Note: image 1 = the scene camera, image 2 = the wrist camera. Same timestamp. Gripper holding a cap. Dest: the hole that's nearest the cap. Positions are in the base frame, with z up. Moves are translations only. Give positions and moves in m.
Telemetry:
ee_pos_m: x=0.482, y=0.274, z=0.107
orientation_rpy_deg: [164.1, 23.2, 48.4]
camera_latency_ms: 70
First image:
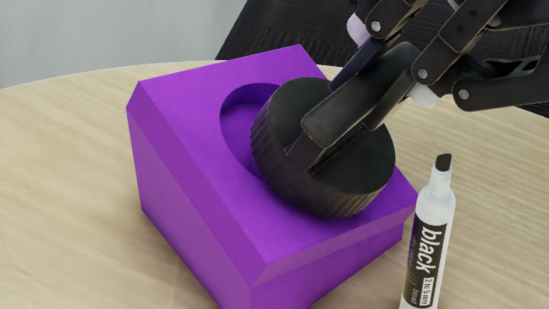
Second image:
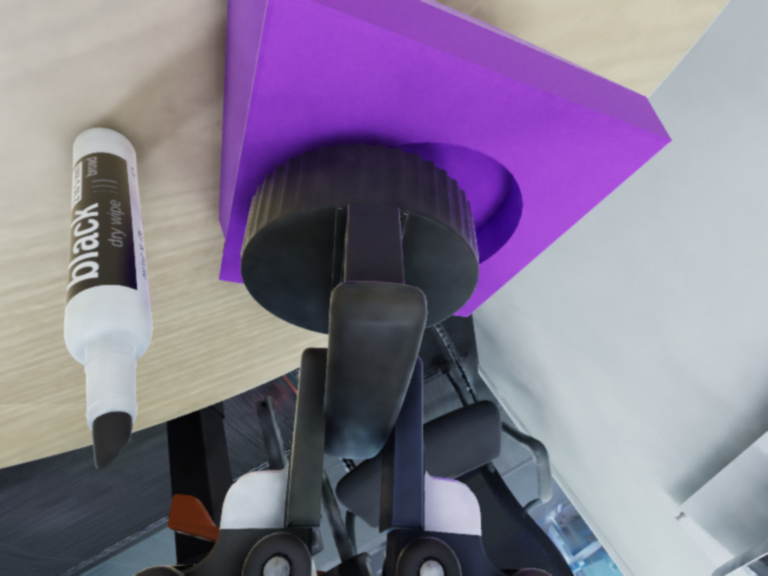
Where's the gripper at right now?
x=0.482, y=0.274, z=0.107
